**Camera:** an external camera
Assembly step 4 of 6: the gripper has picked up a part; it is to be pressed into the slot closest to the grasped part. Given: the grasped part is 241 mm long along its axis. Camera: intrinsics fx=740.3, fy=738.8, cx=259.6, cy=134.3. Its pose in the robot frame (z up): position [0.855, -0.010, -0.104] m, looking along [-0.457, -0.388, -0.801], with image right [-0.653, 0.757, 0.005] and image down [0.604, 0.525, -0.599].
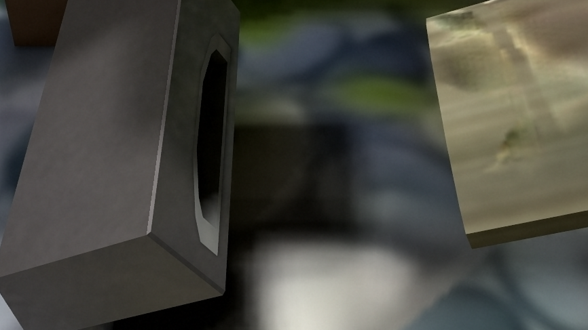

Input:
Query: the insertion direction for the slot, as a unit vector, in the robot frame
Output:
[0.57, -0.66, -0.49]
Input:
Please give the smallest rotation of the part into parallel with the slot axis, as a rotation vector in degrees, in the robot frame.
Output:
[4, 4, 0]
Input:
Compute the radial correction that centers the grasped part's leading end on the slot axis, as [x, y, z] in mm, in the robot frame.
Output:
[-19.0, -11.3, -6.8]
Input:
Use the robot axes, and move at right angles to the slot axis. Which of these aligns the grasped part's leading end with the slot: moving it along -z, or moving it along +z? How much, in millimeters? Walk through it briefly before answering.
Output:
Move toward the bottom of the picture ≈ -11.6 mm, along [0.37, 0.74, -0.56]
Move to the far side ≈ 20.0 mm, along [-0.73, -0.14, -0.67]
z: -11.6 × -0.56 + 20.0 × -0.67 = -6.9 mm
Final answer: 6.9 mm -z
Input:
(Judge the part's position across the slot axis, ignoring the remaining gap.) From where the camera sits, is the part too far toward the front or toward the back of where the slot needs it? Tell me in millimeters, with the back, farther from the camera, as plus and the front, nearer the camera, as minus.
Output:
-20.0 mm
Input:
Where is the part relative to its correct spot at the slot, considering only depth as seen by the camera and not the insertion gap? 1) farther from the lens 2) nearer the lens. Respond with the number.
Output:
2
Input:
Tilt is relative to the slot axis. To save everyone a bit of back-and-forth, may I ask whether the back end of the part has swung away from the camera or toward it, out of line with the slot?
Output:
Away
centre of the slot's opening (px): (211, 126)
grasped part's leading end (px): (444, 115)
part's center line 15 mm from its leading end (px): (537, 92)
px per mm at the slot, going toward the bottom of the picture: 4.6
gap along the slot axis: 51.4 mm
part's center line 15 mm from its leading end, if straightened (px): (536, 86)
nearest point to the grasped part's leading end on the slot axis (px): (440, 48)
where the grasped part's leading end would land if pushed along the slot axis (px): (185, 194)
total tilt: 6°
